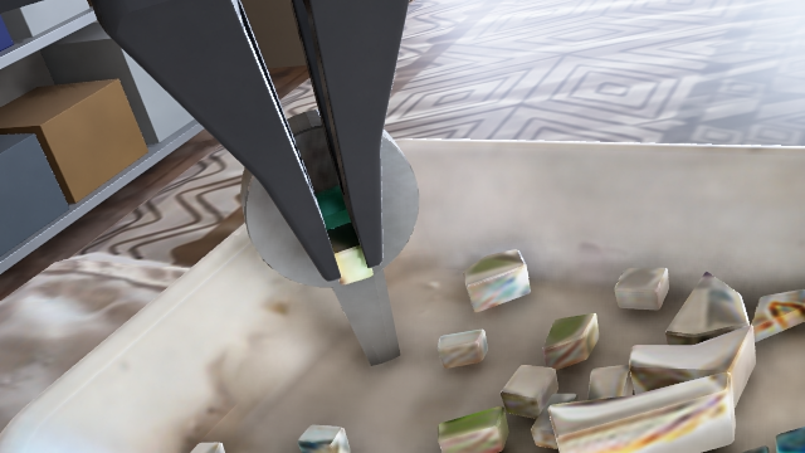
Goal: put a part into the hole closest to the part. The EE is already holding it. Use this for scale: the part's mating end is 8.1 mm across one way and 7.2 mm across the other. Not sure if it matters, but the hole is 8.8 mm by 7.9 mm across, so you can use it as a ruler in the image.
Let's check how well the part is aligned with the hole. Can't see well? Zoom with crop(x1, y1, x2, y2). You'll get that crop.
crop(270, 150, 420, 300)
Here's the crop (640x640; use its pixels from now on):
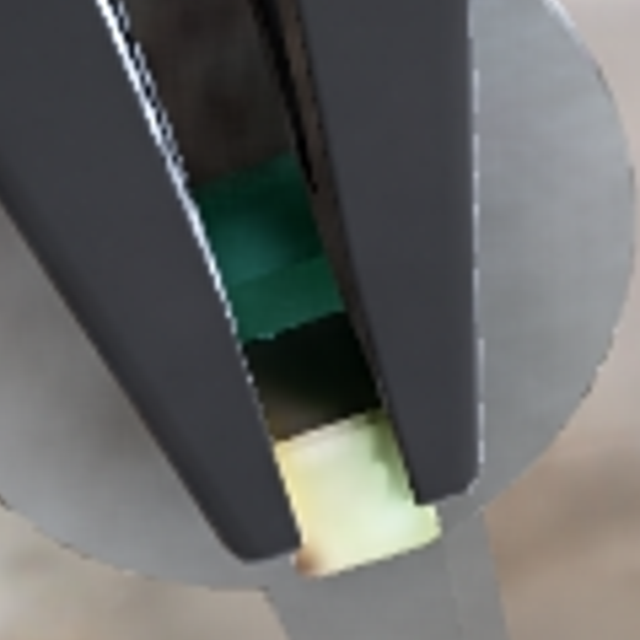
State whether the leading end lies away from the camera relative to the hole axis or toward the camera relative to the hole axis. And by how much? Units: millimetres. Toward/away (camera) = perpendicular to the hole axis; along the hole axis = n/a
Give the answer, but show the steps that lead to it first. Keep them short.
Leading end at (313, 388), hole at (272, 255)
Gap along the axis ≈ 8.7 mm
Pushed straight in, it lands at (286, 322)
Its miss has a component of 67.2 px away from the camera
Scale that way ≈ 17.01 px/mm
Offset = 67.2 / 17.01 = 4.0 mm
Answer: 4.0 mm away
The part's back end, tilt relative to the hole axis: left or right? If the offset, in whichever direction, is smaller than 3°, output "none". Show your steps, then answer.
Leading end at (313, 388)
10 mm back along its center line: (345, 474)
If it were straight, that would be at (347, 470)
The difference has a component of 3.5 px left
At about 20.2 px/mm, that's 3.5 / 20.2 = 0.2 mm
Its back end leans asin(0.2 / 10) = 1° that way, so its leading end points right
Answer: none
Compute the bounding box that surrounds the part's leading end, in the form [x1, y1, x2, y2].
[232, 302, 393, 473]
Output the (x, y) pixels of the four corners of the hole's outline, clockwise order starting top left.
(176, 208), (317, 158), (365, 302), (227, 351)
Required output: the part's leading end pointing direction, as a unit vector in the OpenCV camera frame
[-0.21, -0.41, 0.89]
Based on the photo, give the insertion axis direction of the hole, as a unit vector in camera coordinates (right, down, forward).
[-0.22, -0.39, 0.89]
